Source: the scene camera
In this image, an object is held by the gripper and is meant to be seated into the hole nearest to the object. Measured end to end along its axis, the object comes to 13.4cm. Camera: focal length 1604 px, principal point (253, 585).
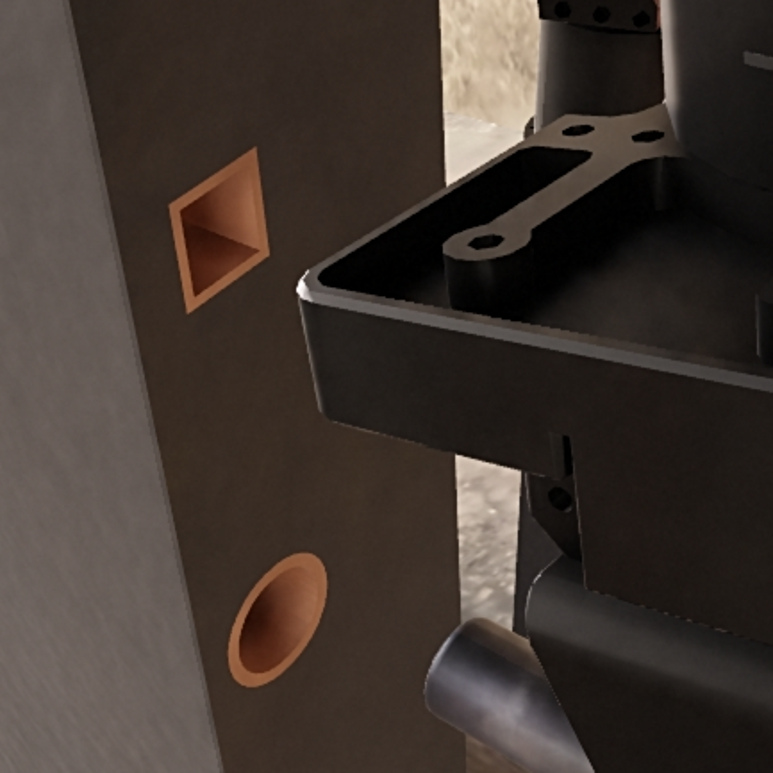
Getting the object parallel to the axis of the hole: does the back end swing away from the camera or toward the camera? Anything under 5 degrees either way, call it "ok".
ok
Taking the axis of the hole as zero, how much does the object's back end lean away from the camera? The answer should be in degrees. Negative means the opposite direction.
1
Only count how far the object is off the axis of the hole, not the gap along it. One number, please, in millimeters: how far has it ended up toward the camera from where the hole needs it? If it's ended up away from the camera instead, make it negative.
-2 mm
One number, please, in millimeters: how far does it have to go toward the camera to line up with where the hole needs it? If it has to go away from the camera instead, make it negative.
+2 mm
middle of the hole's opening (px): (278, 620)
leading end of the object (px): (454, 663)
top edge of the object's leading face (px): (481, 615)
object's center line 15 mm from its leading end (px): (555, 718)
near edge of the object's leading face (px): (434, 651)
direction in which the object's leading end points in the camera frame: [-0.75, -0.42, 0.52]
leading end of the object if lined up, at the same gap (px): (426, 702)
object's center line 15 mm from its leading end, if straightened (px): (554, 717)
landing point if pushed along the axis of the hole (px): (306, 584)
